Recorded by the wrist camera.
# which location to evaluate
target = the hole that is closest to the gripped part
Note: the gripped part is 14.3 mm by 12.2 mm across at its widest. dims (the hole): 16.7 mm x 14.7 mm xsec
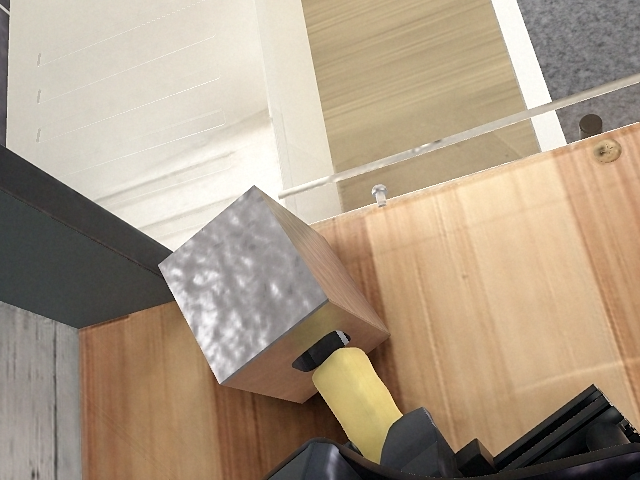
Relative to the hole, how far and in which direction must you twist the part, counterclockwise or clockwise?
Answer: Twist it 20° clockwise.
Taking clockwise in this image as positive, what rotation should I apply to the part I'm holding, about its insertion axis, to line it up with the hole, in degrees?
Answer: +20°
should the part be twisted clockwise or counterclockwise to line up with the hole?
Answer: clockwise
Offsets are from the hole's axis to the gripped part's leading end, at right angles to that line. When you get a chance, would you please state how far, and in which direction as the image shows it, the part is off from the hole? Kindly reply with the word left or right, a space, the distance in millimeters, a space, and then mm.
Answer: right 2 mm
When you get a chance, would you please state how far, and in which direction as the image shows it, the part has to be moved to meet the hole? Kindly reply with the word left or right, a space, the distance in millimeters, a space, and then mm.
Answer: left 2 mm
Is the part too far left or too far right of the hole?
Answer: right
